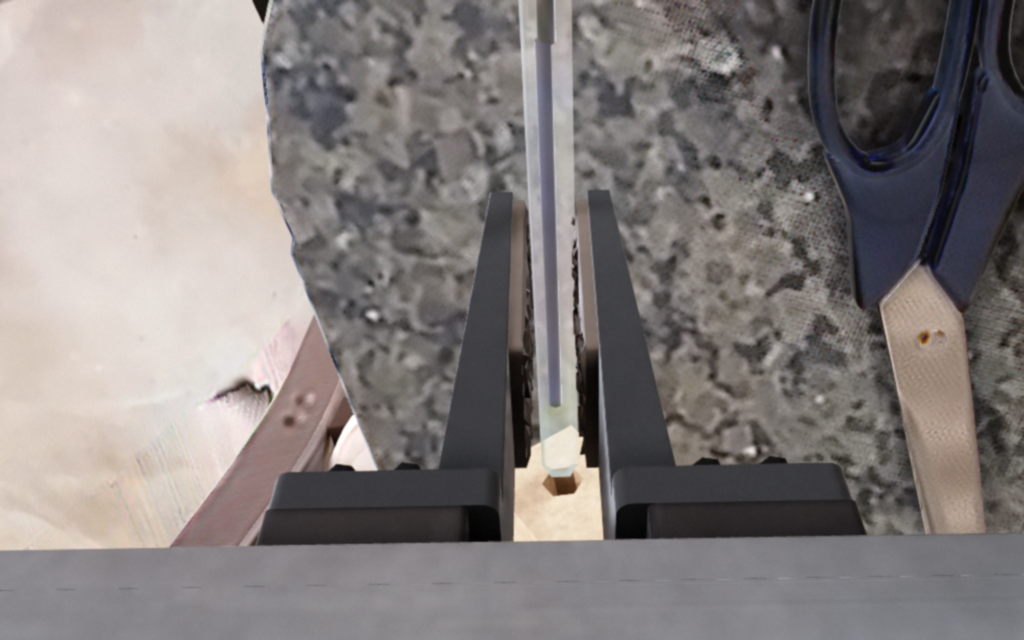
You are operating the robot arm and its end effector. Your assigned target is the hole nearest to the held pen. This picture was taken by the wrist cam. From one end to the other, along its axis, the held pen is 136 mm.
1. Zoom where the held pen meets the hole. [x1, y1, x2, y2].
[490, 370, 650, 530]
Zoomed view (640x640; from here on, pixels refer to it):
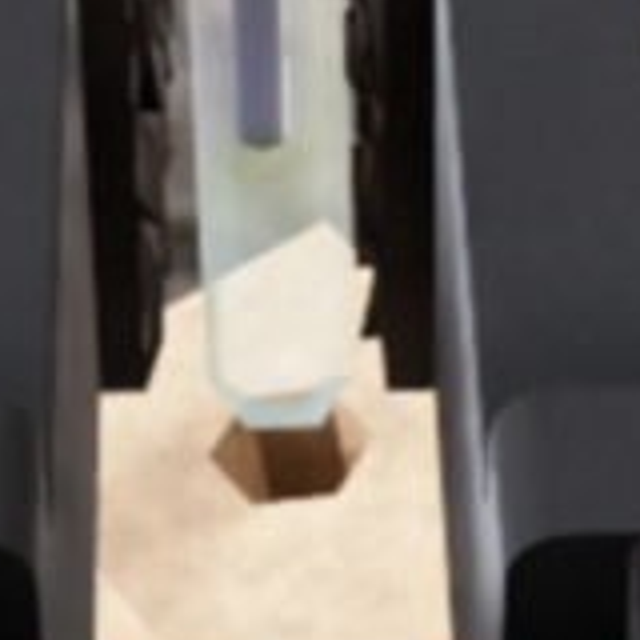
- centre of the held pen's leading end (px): [280, 380]
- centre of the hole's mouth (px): [291, 445]
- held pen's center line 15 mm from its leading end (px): [274, 197]
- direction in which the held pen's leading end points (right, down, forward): [0.05, 0.74, 0.67]
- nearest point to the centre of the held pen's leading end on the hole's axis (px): [281, 400]
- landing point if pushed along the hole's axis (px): [289, 425]
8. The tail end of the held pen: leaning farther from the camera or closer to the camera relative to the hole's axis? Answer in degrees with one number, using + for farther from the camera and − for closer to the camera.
-4.6
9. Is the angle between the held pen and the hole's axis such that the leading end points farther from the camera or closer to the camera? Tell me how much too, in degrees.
4.6° farther
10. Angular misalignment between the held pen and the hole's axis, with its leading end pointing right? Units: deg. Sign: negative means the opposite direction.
-6.6
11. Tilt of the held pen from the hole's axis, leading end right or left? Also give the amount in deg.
6.6° left
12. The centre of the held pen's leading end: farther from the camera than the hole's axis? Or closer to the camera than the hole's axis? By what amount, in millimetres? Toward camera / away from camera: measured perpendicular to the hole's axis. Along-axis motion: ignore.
1.5 mm farther
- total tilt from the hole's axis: 8.0°
